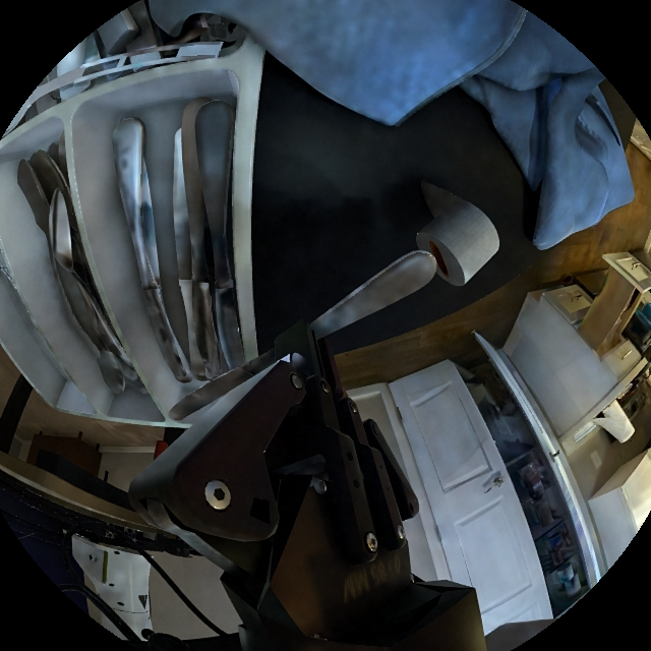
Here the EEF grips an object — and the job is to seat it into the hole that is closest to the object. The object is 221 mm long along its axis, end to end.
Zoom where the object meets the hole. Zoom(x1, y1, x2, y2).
zoom(280, 150, 510, 380)
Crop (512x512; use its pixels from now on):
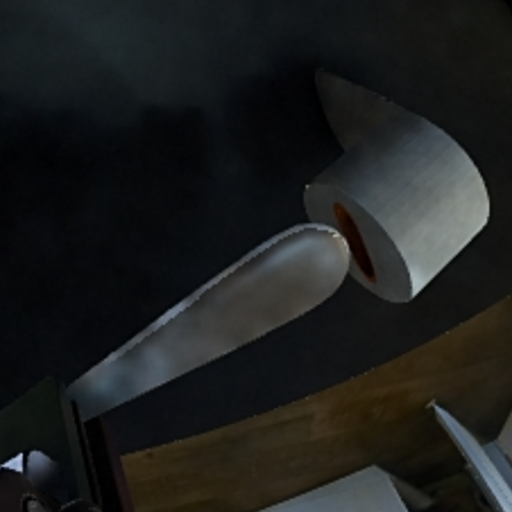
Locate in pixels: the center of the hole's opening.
(356, 244)
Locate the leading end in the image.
(346, 242)
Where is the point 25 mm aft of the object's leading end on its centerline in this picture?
(245, 302)
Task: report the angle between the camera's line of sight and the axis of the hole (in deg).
68
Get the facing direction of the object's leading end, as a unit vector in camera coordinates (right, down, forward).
[0.81, -0.49, -0.32]
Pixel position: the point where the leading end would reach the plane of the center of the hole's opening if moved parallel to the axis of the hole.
(373, 218)
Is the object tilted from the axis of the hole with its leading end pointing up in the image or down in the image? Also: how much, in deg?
11° down
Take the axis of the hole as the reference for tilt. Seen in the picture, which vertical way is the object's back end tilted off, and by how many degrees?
Up, 11°
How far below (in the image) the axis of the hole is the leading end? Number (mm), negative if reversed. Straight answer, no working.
-1.8
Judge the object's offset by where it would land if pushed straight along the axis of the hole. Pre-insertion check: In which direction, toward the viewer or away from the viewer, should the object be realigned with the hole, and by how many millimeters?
Away from the viewer, 17.7 mm
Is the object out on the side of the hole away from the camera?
No
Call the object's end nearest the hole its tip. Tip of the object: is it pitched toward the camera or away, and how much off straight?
Toward, 12°
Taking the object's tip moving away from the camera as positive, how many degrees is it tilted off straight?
-12°
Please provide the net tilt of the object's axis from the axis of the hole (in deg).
16
